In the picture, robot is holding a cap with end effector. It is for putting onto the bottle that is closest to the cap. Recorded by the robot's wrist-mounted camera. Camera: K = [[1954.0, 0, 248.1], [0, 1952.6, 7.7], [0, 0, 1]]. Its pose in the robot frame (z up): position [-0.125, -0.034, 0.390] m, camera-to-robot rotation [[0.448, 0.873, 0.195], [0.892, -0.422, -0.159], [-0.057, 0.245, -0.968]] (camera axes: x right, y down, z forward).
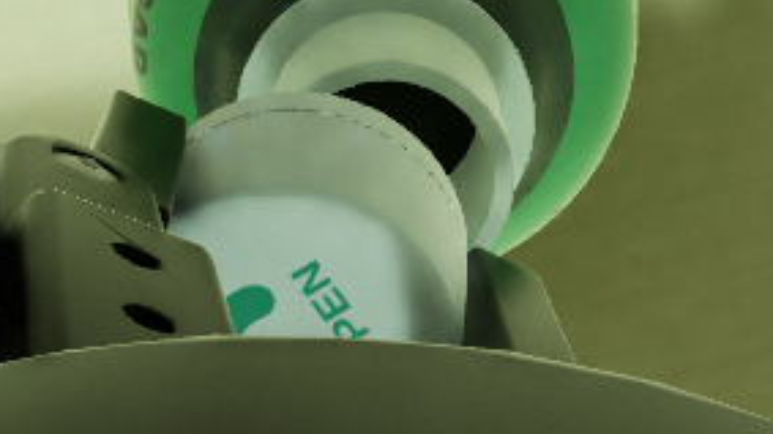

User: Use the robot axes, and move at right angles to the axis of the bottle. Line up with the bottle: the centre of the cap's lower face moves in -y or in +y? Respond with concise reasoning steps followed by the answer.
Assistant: Move right ≈ 8.1 mm, along [0.46, 0.89, 0.00]
Move away from the camera ≈ -1.5 mm, along [0.89, -0.46, 0.00]
y: 8.1 × 0.89 + -1.5 × -0.46 = 7.9 mm
So: +y
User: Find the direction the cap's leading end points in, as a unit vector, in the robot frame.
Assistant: [-0.05, 0.07, -1.00]
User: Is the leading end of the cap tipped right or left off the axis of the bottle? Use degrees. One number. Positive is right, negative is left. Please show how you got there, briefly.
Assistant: Leading end at (300, 244)
10 mm back along its center line: (291, 294)
If it were straight, that would be at (296, 286)
The difference has a component of 4.6 px left
At about 11.39 px/mm, that's 4.6 / 11.39 = 0.4 mm
Its rear end leans asin(0.4 / 10) = 2° that way, so its leading end points right
So: 2
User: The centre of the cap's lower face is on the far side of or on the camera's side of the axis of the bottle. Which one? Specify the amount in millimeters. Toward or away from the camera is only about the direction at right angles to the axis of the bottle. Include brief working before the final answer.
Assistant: Leading end at (300, 244), bottle at (386, 183)
Gap along the axis ≈ 13.5 mm
Pushed straight on, it lands at (304, 195)
Its miss has a component of 14.5 px away from the camera
Scale that way ≈ 9.54 px/mm
Offset = 14.5 / 9.54 = 1.5 mm
So: 1.5 mm to the far side
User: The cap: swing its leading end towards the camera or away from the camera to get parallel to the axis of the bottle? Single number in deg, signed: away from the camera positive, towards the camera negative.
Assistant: 5
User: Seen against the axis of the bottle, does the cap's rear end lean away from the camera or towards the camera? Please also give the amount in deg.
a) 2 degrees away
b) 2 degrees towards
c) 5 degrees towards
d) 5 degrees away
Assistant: d
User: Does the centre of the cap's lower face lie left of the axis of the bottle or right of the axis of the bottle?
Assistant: left
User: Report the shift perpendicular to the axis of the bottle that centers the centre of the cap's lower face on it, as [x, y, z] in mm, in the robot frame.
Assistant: [2.4, 7.9, 0.0]
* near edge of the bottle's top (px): (390, 59)
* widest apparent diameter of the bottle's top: 257 px
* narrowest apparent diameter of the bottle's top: 240 px
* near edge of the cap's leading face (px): (302, 90)
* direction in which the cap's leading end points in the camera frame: [0.10, -0.32, 0.94]
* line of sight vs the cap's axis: 26 degrees
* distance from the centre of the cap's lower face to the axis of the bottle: 8.3 mm
